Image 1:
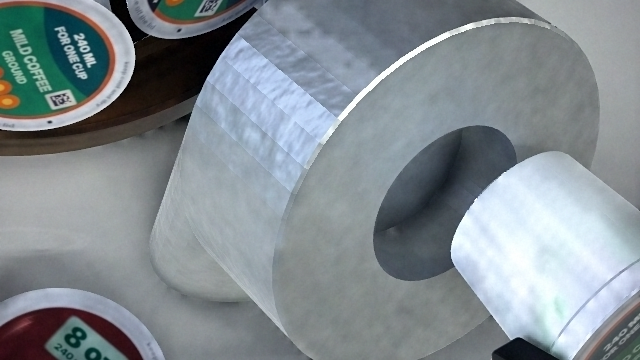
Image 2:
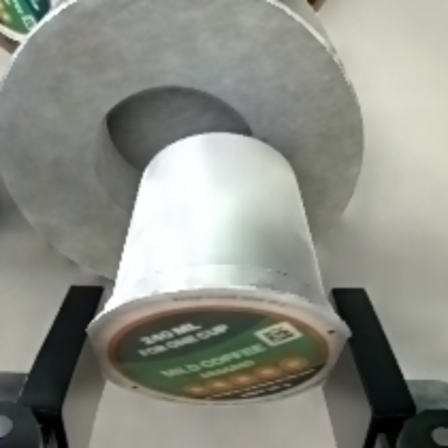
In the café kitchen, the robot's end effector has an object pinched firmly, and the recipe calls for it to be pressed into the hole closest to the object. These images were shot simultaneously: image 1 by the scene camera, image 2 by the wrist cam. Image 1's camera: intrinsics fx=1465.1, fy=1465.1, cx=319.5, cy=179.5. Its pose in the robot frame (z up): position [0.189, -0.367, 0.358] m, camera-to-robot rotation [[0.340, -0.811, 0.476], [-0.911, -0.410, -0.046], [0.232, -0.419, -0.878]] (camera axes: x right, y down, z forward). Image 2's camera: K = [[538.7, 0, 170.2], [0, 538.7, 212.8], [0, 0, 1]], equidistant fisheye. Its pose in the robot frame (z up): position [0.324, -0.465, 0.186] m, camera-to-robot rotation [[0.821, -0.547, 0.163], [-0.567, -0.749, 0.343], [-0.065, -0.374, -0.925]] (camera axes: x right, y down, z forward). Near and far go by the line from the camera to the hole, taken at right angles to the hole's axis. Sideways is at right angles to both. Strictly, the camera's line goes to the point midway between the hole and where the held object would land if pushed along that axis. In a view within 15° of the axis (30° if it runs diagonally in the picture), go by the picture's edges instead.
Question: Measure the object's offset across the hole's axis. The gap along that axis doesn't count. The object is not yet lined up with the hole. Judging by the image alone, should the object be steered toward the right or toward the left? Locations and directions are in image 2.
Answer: Toward the left
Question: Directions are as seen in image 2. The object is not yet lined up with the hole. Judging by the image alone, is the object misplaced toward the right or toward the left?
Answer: Toward the right
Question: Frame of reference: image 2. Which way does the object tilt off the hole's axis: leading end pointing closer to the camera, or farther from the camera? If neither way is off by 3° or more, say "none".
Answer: closer
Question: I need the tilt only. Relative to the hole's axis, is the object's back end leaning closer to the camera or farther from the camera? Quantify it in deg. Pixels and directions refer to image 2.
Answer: farther, 11°
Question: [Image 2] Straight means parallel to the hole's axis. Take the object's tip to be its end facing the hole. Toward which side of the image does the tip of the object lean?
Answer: Left
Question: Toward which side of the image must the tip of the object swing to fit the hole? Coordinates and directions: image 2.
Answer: Right
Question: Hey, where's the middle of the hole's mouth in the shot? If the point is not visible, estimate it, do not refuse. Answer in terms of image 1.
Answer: x=446, y=205
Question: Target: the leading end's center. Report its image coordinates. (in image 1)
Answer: x=508, y=207
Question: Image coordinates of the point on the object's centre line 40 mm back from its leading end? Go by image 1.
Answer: x=627, y=328
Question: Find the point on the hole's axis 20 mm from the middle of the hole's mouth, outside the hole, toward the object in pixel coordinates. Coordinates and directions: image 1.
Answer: x=503, y=252
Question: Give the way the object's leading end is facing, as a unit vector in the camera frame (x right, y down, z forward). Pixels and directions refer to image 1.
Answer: [-0.57, -0.64, 0.51]
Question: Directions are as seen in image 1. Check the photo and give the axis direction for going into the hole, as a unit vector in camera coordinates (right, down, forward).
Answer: [-0.56, -0.51, 0.66]
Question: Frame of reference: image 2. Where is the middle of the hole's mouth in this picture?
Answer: x=174, y=162
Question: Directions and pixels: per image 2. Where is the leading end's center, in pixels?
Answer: x=219, y=185
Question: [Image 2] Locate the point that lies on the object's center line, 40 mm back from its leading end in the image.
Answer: x=218, y=340
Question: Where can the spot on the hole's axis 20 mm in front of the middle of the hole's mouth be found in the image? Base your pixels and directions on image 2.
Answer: x=167, y=212
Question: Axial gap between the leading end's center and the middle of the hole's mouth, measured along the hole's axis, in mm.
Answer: 8.5 mm
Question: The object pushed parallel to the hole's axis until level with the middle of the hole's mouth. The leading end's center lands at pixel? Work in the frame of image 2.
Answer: x=219, y=165
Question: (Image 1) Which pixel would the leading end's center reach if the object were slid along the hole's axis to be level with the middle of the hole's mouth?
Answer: x=484, y=188
